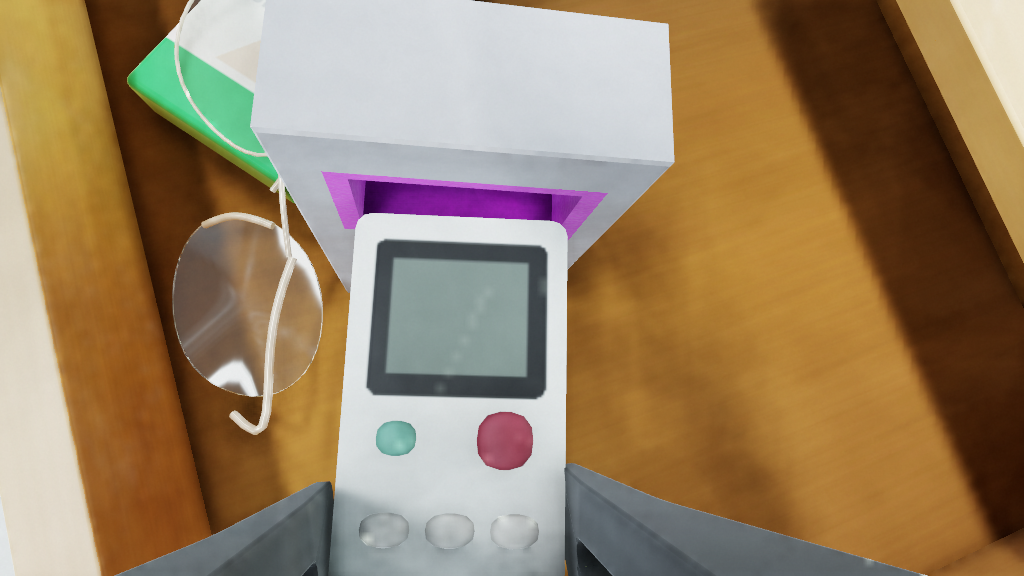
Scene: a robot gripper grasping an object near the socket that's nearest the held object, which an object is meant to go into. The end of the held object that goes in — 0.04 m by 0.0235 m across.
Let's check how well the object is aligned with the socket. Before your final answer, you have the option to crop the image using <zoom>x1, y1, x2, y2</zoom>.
<zoom>220, 46, 750, 576</zoom>
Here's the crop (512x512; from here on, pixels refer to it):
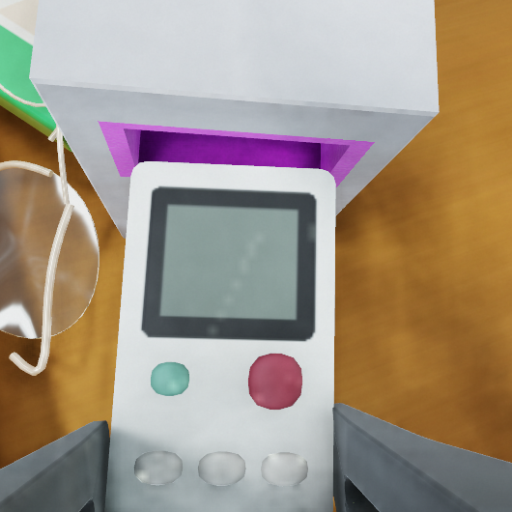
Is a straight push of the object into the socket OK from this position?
Not yet. Roll the object 4.6° clockwise, as seen from its back end. Then slide it straight in.
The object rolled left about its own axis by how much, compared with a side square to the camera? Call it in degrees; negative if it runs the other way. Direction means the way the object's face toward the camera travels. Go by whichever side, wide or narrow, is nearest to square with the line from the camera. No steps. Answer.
1.3
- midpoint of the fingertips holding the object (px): (221, 442)
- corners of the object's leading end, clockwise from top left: (134, 160), (333, 169), (318, 201), (152, 195)
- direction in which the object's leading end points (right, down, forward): [0.02, -0.98, 0.22]
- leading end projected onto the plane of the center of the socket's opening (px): (236, 160)
